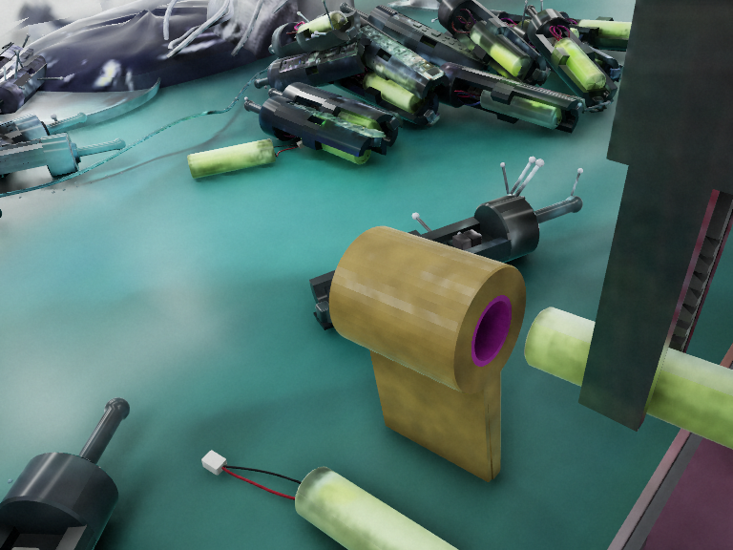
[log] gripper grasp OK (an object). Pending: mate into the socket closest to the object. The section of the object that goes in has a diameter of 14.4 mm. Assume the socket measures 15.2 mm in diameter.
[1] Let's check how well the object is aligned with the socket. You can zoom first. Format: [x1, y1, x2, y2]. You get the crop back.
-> [293, 110, 733, 550]
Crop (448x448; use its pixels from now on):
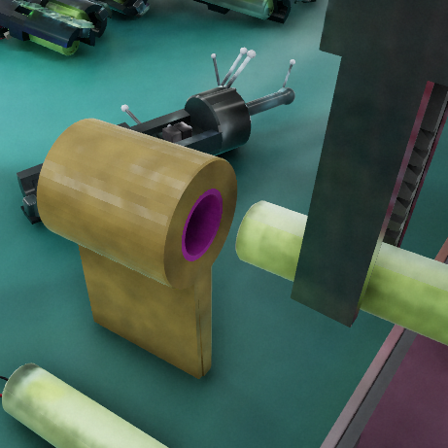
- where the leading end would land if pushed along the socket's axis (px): (210, 214)

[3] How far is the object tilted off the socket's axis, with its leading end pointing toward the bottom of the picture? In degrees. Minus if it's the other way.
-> 0

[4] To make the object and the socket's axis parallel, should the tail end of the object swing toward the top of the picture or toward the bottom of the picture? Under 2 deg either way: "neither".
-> neither
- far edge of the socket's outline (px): (215, 229)

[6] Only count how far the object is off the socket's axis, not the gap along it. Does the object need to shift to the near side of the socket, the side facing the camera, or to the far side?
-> near

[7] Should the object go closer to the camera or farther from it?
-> Closer
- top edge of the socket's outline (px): (214, 195)
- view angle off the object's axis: 69 deg
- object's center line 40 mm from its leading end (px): (436, 300)
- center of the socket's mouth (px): (202, 225)
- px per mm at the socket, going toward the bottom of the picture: 4.2

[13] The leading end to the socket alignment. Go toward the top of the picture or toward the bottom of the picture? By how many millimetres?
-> down, 3.0 mm

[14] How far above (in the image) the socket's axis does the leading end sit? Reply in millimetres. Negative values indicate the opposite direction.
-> 3.0
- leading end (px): (248, 229)
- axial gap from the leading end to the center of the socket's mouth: 10.1 mm
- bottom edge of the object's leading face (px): (237, 258)
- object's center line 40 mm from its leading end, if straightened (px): (436, 299)
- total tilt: 1 deg
